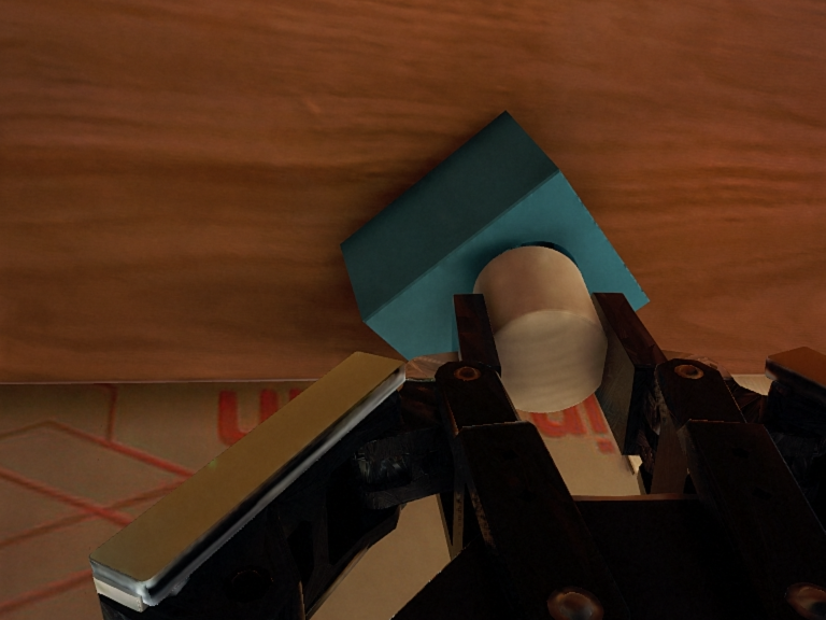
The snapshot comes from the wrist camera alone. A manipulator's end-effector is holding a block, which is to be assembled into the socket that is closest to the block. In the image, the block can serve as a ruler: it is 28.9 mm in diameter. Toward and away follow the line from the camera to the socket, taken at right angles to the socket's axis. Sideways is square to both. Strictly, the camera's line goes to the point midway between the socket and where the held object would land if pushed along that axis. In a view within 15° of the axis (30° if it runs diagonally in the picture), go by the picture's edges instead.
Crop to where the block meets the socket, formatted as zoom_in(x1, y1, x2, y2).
zoom_in(420, 140, 660, 380)
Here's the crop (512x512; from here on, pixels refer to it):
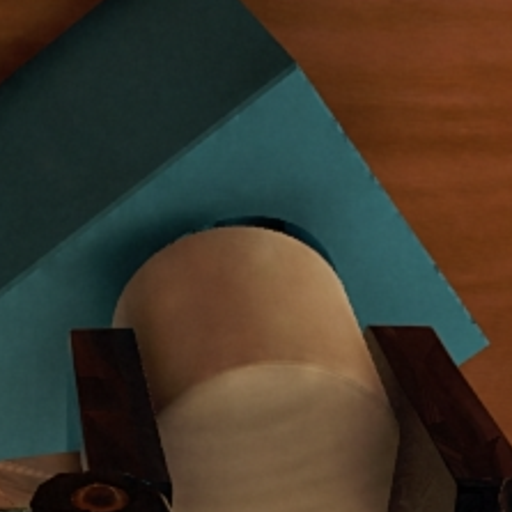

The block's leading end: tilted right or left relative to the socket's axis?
Right

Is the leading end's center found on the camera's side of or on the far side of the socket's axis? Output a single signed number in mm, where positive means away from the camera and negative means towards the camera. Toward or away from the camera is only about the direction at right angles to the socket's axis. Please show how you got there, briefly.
Leading end at (229, 330), socket at (226, 320)
Gap along the axis ≈ 8.3 mm
Pushed straight in, it lands at (205, 292)
Its miss has a component of 34.4 px towards the camera
Scale that way ≈ 5.99 px/mm
Offset = 34.4 / 5.99 = 5.7 mm
Final answer: -5.7

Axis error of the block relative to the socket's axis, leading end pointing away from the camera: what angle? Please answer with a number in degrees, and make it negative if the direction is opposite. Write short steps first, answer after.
Leading end at (229, 330)
20 mm back along its center line: (254, 425)
If it were straight, that would be at (294, 434)
The difference has a component of 23.6 px towards the camera
At about 6.36 px/mm, that's 23.6 / 6.36 = 3.7 mm
Its back end leans asin(3.7 / 20) = 11° that way, so its leading end points away from the camera
Final answer: 11
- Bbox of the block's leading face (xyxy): [111, 224, 349, 427]
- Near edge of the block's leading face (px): (176, 238)
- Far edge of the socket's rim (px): (271, 392)
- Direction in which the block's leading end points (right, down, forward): [0.00, -0.54, 0.84]
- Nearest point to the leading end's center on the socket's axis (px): (250, 358)
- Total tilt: 14°
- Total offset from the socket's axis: 5.8 mm
